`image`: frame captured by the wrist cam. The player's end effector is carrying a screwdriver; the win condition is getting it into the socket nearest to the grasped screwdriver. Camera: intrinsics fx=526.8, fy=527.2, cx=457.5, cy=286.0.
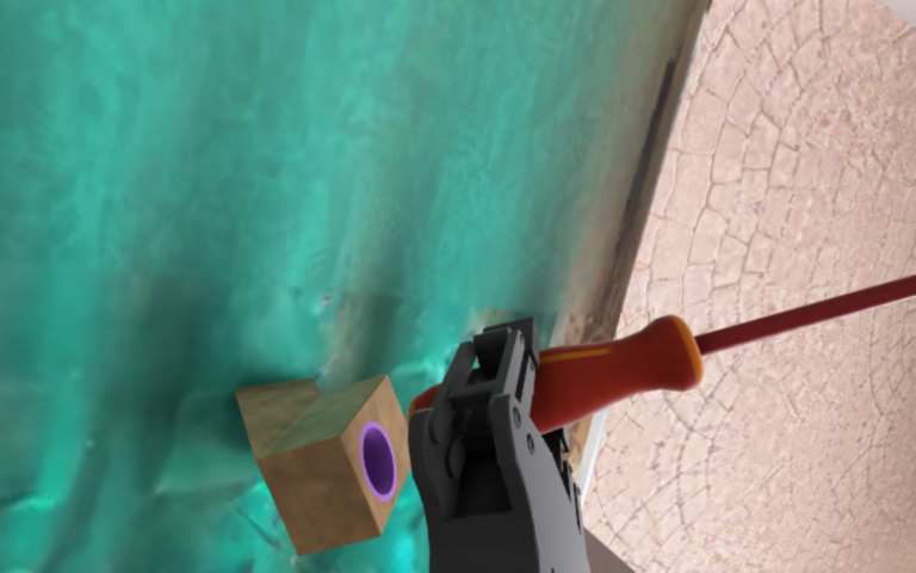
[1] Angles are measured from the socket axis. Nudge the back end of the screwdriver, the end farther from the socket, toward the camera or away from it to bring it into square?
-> Toward the camera
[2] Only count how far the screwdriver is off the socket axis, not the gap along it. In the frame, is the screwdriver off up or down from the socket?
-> up
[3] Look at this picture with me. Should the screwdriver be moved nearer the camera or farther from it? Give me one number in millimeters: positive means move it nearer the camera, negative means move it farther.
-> -16.7 mm
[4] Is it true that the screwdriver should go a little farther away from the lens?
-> Yes
